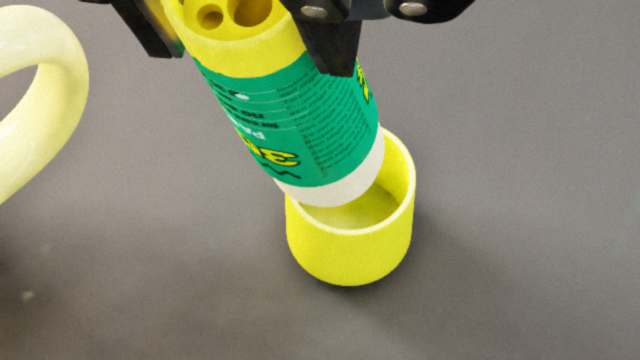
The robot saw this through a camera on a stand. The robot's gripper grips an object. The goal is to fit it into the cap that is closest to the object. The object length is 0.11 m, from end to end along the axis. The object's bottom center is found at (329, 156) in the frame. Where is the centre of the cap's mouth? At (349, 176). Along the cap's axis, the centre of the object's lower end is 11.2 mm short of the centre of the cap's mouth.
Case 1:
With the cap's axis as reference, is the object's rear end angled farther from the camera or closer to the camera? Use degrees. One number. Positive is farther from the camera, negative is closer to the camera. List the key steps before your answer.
Bottom at (329, 156)
50 mm back along its center line: (290, 82)
If it were straight, that would be at (329, 43)
The difference has a component of 36.2 px closer to the camera
At about 4.09 px/mm, that's 36.2 / 4.09 = 8.9 mm
Its rear end leans asin(8.9 / 50) = 10° that way, so its bottom points farther from the camera
Final answer: -10
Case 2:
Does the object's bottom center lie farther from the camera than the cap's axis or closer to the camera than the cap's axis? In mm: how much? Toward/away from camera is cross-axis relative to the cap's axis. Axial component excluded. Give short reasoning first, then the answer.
Bottom at (329, 156), cap at (349, 176)
Gap along the axis ≈ 11.2 mm
Pushed straight in, it lands at (329, 179)
Its miss has a component of 2.9 px closer to the camera
Scale that way ≈ 3.8 px/mm
Offset = 2.9 / 3.8 = 0.8 mm
Final answer: 0.8 mm closer
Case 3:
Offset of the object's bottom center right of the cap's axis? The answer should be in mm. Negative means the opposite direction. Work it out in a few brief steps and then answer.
Bottom at (329, 156), cap at (349, 176)
Gap along the axis ≈ 11.2 mm
Pushed straight in, it lands at (329, 179)
Its miss has a component of 20.8 px left
Scale that way ≈ 4.3 px/mm
Offset = 20.8 / 4.3 = 4.8 mm
Final answer: -4.8
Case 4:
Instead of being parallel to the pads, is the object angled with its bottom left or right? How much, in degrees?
0°
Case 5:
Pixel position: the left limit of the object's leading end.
(275, 158)
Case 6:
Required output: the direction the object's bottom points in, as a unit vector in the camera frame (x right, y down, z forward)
[0.17, 0.30, 0.94]
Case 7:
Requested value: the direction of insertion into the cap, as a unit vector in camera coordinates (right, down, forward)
[0.00, 0.47, 0.88]
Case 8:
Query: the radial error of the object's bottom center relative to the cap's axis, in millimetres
4.9
